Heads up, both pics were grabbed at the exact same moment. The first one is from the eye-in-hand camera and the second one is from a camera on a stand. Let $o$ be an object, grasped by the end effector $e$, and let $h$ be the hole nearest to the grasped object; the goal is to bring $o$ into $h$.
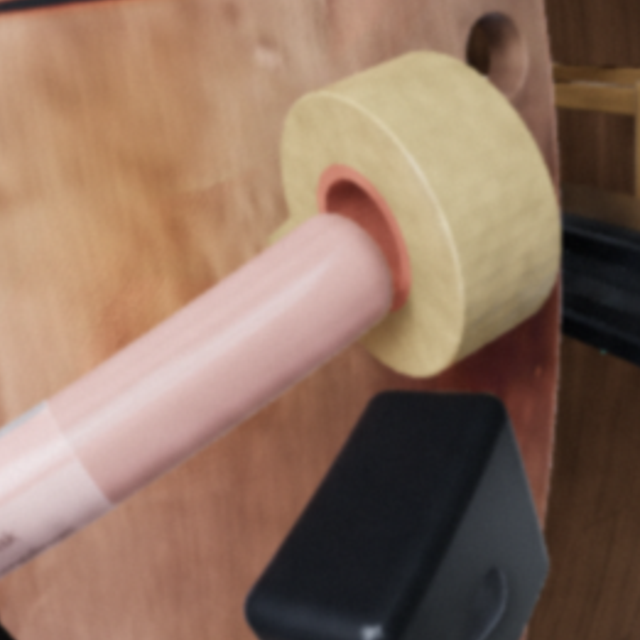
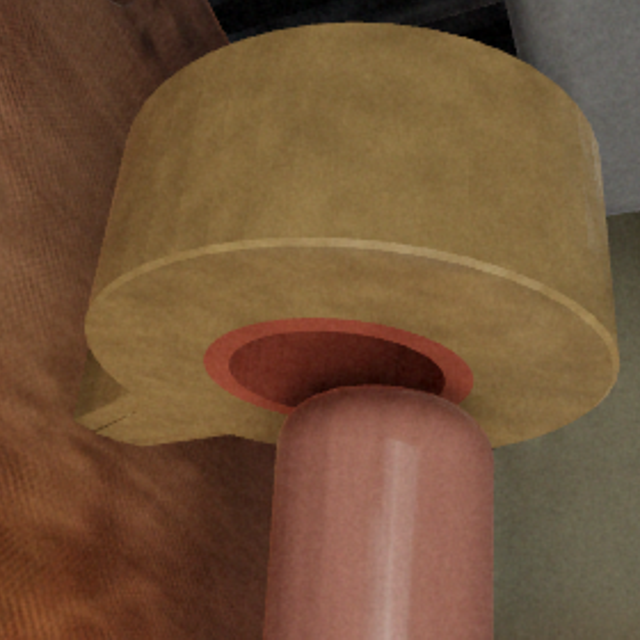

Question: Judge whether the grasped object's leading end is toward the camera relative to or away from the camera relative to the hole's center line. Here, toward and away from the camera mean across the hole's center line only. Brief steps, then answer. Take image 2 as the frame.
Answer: Image 2: leading end at [384, 388], hole at [334, 377]
Image 1: leading end at [372, 249], hole at [361, 239]
Let g be the gap along the axis, d the offset away from image 2's camera, and s the offset to the right in image 2
s ≈ 7.1 mm
In image 2 it looks 0.9 mm out along the axis: 0.92 g + 0.38 d - 0.01 s = 0.9
In image 1 it looks 3.2 mm across the axis (down is positive): 0.7 d + 0.71 s = 3.2
Solving: g = 2.1 mm, d = -2.6 mm
Final answer: Toward
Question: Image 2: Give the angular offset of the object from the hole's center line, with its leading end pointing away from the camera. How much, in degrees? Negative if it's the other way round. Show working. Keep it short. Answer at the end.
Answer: If it were straight, the object would be seen about 68° from end-on
It's seen about 81° from end-on
Its tail end leans 81 - 68 = 13° away from the camera, so its leading end points toward the camera
Final answer: -13
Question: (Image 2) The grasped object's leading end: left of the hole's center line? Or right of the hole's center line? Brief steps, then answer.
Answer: Leading end at [384, 388], hole at [334, 377]
Gap along the axis ≈ 2.2 mm
Pushed straight in, it lands at [385, 374]
Its miss has a component of 50.6 px right
Scale that way ≈ 7.08 px/mm
Offset = 50.6 / 7.08 = 7.1 mm
Final answer: Right
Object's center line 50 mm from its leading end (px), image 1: [200, 373]
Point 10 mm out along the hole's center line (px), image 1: [328, 255]
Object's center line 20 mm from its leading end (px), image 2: [378, 535]
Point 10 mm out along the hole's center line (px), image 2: [329, 443]
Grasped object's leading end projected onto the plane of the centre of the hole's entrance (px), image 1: [379, 245]
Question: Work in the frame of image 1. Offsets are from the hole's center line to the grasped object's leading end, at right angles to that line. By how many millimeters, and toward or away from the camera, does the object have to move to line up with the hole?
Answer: 6.9 mm away from the camera.
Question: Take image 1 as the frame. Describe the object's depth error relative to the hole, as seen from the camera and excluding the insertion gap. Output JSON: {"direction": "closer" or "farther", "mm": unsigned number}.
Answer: {"direction": "closer", "mm": 6.9}
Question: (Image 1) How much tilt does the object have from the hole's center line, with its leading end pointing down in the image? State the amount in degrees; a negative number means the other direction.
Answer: -10
